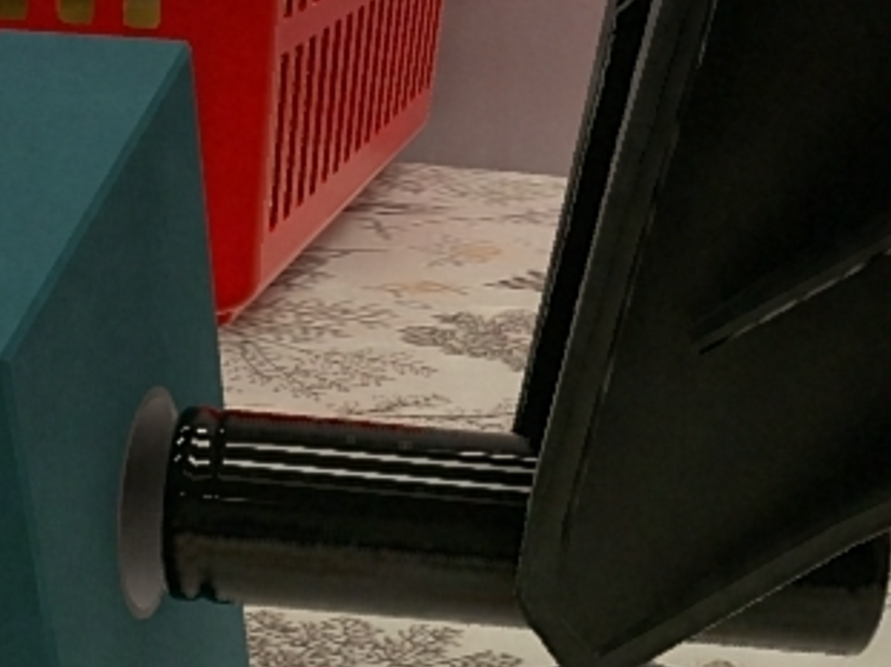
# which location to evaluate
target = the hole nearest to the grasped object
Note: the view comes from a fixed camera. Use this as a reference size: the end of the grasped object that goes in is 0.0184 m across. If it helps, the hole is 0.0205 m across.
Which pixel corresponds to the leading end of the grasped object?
(172, 501)
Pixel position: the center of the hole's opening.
(151, 503)
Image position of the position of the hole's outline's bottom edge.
(143, 608)
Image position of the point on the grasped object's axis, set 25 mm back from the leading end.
(437, 525)
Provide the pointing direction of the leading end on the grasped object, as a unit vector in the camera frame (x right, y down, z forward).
[-1.00, -0.09, -0.04]
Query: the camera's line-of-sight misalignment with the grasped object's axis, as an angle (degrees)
84
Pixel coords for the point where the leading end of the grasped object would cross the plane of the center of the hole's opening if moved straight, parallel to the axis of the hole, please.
(132, 498)
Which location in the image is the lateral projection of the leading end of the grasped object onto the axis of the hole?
(190, 506)
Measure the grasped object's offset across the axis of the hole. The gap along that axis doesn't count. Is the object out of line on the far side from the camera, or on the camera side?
On the camera side, 6.8 mm.
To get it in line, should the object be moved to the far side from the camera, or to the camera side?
To the far side from the camera, 6.8 mm.
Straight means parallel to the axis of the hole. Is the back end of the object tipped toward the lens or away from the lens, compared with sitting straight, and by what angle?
Away from the lens, 9°
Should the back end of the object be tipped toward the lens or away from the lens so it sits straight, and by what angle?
Toward the lens, 9°
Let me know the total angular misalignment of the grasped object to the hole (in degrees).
9
